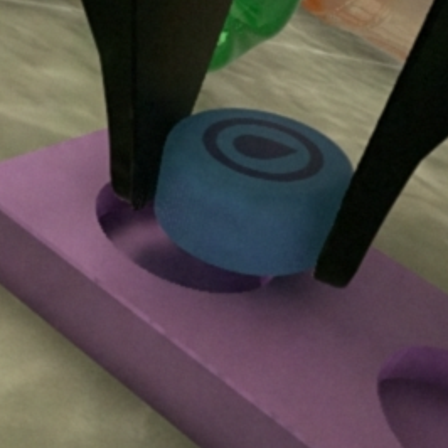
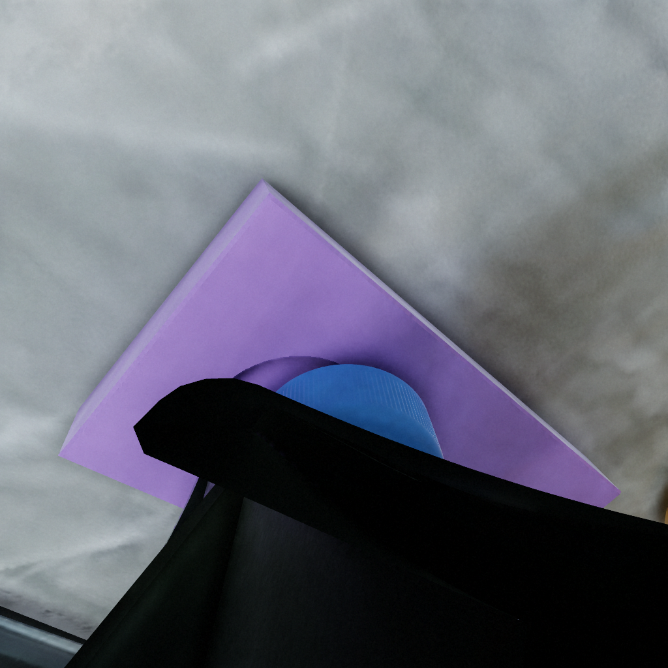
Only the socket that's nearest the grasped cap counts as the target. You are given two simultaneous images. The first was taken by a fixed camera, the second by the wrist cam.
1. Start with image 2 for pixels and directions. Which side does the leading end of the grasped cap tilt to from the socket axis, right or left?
Right
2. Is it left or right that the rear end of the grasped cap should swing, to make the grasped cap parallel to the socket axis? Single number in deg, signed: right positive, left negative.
9.2
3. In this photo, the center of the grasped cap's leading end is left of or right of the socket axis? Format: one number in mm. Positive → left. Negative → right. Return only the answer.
-9
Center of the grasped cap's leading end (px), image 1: x=244, y=216
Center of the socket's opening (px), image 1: x=189, y=227
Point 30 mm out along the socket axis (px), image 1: x=253, y=71
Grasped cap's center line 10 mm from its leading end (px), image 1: x=257, y=168
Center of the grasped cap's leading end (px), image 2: x=343, y=439
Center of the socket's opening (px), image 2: x=292, y=435
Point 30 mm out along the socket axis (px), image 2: x=321, y=572
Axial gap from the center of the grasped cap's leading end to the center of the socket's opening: 4 mm
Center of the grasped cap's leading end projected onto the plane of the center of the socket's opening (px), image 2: x=338, y=426
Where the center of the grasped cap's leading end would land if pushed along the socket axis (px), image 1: x=236, y=234
